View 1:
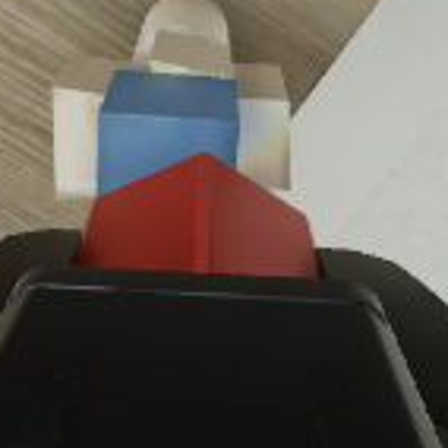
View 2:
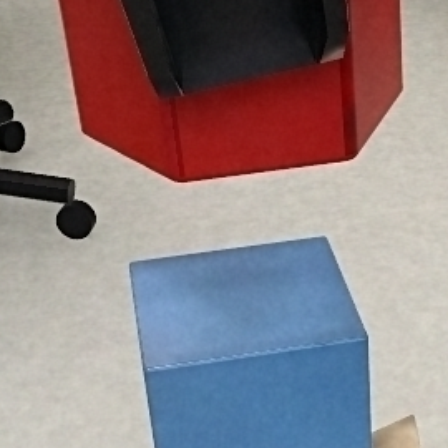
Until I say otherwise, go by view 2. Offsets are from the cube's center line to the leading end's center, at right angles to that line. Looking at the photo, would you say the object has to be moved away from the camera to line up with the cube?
No
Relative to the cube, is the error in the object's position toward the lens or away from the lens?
Away from the lens
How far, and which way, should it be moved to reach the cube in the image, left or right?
2.9 mm left
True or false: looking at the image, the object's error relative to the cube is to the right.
True
